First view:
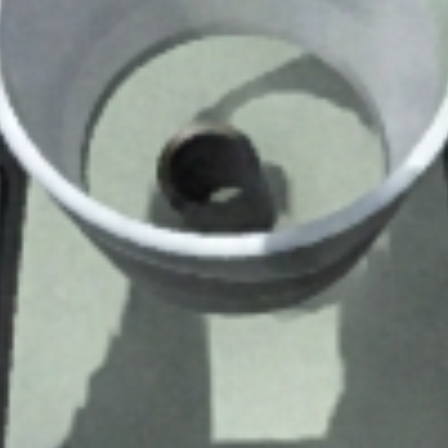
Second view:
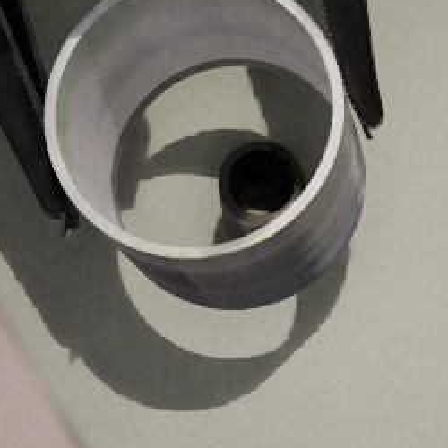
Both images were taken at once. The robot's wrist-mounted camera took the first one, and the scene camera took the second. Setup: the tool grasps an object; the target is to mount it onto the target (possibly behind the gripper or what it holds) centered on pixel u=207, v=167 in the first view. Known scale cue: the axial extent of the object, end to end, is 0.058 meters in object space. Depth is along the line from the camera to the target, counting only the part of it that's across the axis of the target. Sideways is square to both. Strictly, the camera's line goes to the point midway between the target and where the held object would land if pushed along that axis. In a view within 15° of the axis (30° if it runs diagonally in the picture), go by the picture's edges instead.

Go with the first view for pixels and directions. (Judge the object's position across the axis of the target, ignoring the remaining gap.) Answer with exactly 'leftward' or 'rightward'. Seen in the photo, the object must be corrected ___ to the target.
leftward

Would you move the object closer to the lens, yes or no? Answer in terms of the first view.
No

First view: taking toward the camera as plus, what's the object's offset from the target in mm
+2.6 mm

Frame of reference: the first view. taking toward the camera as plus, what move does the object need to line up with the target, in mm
-2.6 mm

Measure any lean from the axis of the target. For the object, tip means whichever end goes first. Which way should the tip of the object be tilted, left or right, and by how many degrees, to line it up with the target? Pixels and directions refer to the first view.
Right, 5 degrees

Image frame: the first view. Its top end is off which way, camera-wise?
Toward the camera.

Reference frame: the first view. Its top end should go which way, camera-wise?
Away from the camera.

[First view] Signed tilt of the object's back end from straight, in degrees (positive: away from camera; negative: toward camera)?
-4°
